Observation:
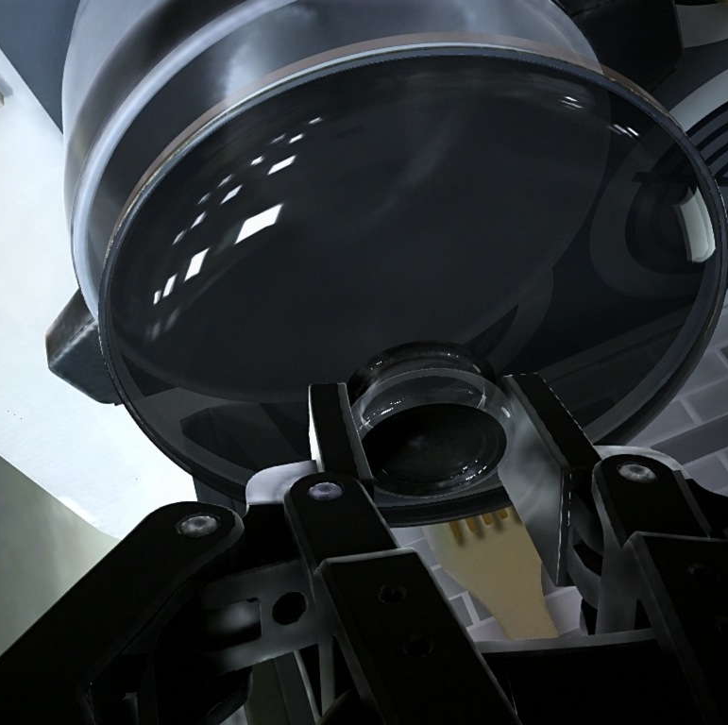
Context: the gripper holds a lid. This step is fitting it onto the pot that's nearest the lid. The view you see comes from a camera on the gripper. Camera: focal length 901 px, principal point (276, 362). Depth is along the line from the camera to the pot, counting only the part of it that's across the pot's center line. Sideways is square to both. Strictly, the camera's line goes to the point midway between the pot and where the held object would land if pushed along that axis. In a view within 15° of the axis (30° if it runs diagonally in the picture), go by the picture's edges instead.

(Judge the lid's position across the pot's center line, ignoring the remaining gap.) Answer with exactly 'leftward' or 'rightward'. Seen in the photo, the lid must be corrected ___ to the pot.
leftward
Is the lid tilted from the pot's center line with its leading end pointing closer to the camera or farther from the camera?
Farther
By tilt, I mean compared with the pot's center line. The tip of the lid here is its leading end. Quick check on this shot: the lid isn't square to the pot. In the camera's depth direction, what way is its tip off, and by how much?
Away from the camera, 9°
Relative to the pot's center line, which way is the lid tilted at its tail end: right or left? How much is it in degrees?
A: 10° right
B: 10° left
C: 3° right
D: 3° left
B
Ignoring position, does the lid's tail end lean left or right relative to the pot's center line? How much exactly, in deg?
Left, 10°
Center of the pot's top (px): (352, 232)
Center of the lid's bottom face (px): (404, 318)
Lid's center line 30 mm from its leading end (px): (426, 429)
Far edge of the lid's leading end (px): (471, 480)
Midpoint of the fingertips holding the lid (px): (421, 426)
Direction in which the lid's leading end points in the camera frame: [-0.04, -0.72, 0.69]
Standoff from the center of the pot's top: 28.4 mm
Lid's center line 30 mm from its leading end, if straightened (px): (458, 433)
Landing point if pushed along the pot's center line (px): (361, 227)
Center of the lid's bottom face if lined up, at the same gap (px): (394, 323)
